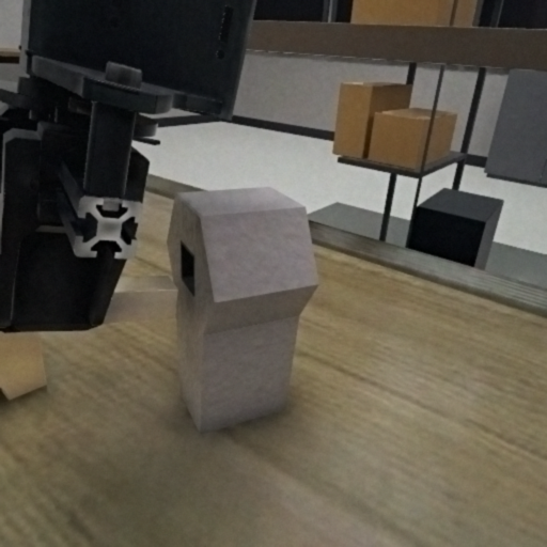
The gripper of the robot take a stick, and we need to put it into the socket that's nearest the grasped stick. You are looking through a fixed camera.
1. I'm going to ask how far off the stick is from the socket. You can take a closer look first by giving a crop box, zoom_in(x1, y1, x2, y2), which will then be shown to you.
zoom_in(60, 220, 220, 380)
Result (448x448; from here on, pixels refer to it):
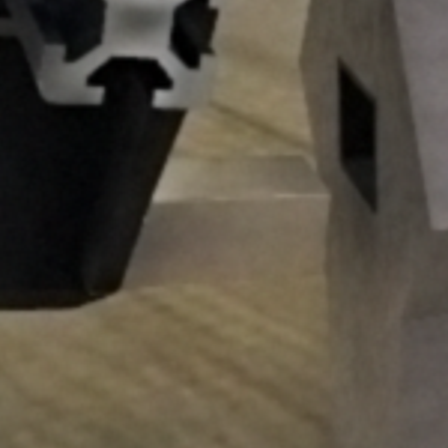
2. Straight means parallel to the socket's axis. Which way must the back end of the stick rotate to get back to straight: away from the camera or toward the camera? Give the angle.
Away from the camera, 5°
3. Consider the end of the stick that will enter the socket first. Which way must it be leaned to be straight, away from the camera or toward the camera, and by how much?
Toward the camera, 5°
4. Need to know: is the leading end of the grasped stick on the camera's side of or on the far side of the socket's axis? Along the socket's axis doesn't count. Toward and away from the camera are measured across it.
Far side
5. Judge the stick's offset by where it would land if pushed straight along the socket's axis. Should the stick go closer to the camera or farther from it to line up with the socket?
Closer
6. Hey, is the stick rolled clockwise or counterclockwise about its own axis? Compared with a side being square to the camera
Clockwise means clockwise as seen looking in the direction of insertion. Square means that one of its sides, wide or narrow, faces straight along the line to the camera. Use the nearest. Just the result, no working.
Clockwise
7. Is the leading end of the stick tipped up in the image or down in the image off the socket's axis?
Down
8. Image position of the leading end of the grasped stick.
(312, 213)
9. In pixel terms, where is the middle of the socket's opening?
(357, 134)
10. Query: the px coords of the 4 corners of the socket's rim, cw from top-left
(339, 65), (374, 105), (374, 205), (341, 161)
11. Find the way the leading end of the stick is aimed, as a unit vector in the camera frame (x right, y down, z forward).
[0.86, -0.02, 0.51]
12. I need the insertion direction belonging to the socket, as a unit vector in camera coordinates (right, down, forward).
[0.89, -0.14, 0.44]
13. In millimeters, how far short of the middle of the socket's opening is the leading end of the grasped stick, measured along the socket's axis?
4.8 mm
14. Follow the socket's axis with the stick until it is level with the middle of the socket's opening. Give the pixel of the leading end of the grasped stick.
(354, 206)
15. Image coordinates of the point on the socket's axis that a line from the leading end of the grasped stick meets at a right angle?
(313, 140)
